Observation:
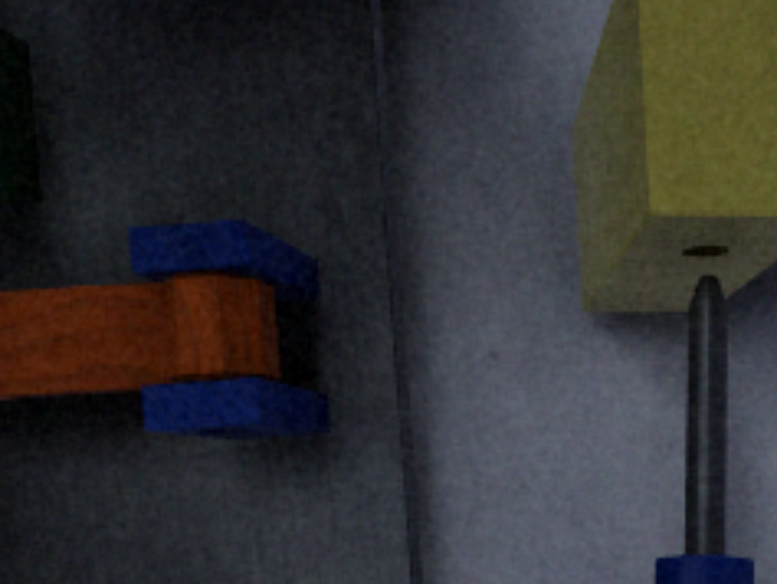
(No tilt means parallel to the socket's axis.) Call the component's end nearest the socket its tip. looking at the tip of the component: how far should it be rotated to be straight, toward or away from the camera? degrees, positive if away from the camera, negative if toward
-11°

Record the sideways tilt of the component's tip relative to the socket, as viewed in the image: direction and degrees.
Right, 4°

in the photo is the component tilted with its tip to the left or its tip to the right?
right
